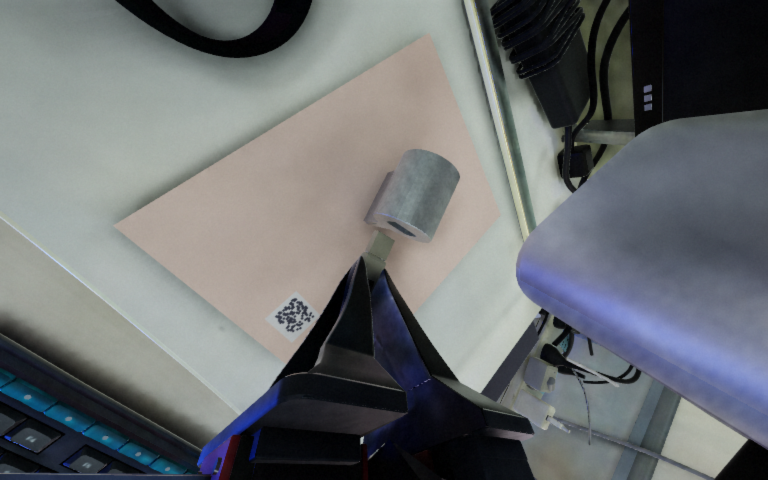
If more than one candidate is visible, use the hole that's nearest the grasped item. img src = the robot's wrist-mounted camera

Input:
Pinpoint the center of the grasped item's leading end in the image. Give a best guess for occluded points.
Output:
(384, 235)

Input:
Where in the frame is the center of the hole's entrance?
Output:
(401, 229)

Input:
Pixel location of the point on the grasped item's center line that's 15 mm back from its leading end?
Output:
(372, 261)

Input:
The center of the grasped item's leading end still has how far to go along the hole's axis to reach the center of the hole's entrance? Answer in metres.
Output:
0.0069 m

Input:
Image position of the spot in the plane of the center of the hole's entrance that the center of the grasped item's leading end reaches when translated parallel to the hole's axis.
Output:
(390, 223)

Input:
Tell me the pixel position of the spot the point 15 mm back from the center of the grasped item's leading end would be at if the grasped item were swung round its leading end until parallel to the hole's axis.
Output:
(372, 261)

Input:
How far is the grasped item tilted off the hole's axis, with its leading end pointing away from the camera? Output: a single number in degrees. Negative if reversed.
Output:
1

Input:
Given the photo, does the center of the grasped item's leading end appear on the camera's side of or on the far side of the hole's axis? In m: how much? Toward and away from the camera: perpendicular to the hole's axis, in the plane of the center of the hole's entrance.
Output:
Can't tell exactly from this view: probably between 0.0040 m to the camera's side and 0.0080 m to the far side. I'd look again from closer, or from another side.

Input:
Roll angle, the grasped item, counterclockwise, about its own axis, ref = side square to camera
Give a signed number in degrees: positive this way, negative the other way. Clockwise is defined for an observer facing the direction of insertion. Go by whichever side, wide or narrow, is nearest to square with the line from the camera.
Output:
-33

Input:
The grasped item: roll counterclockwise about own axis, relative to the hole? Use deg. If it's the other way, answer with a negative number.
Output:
-2

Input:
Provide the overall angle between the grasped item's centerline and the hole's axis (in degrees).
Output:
1
